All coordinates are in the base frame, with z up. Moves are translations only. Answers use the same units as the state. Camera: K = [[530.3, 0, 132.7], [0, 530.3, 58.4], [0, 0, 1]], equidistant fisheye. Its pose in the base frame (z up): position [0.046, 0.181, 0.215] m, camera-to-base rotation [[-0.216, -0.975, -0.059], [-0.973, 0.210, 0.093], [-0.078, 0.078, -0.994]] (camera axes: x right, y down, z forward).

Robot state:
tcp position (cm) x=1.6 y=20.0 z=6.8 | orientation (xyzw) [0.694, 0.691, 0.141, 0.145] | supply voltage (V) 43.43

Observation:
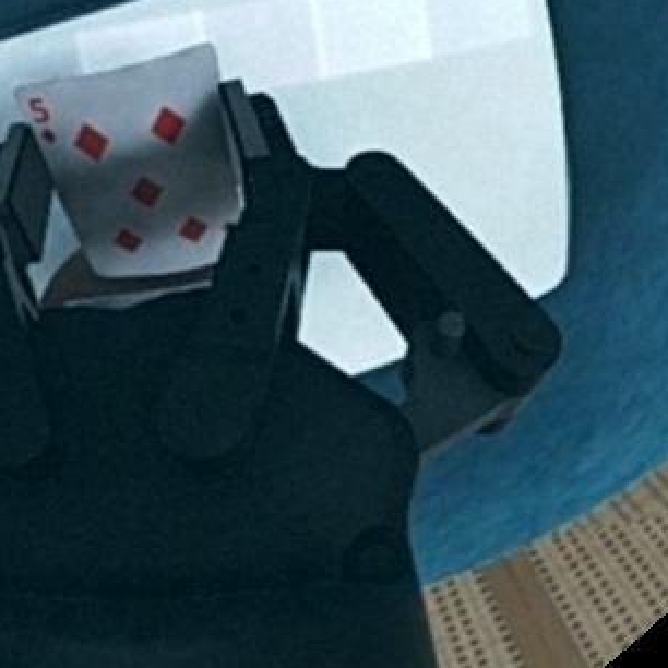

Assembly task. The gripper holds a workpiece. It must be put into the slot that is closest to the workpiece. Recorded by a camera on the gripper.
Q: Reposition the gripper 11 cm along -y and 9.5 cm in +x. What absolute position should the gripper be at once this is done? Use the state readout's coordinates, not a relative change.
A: x=11.1 y=9.0 z=6.8
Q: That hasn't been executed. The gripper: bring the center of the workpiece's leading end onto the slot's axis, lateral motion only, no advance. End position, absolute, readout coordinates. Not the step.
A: x=1.3 y=20.8 z=7.5
